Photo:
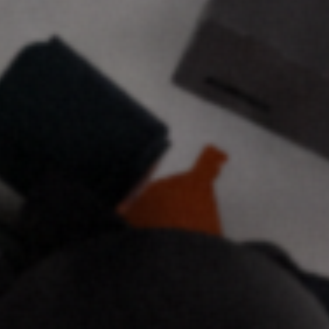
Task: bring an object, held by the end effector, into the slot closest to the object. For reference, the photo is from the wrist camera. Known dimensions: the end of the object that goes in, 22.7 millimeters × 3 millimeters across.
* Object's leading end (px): (217, 151)
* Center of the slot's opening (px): (237, 94)
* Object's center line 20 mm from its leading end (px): (188, 198)
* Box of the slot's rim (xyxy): [203, 75, 271, 112]
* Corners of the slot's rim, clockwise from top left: (207, 75), (271, 106), (266, 112), (203, 81)
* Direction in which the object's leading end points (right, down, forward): [0.45, -0.71, 0.54]
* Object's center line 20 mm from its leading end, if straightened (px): (198, 204)
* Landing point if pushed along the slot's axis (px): (236, 96)

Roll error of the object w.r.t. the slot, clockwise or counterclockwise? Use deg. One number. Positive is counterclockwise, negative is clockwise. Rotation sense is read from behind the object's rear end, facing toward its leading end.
+5

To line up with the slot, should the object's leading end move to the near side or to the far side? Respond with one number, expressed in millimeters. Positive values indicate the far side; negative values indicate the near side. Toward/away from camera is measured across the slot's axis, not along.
-2

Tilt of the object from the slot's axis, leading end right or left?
Right

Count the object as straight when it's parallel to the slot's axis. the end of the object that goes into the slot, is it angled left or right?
right

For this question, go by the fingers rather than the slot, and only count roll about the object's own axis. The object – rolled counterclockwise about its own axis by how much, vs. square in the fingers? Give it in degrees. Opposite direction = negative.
+12
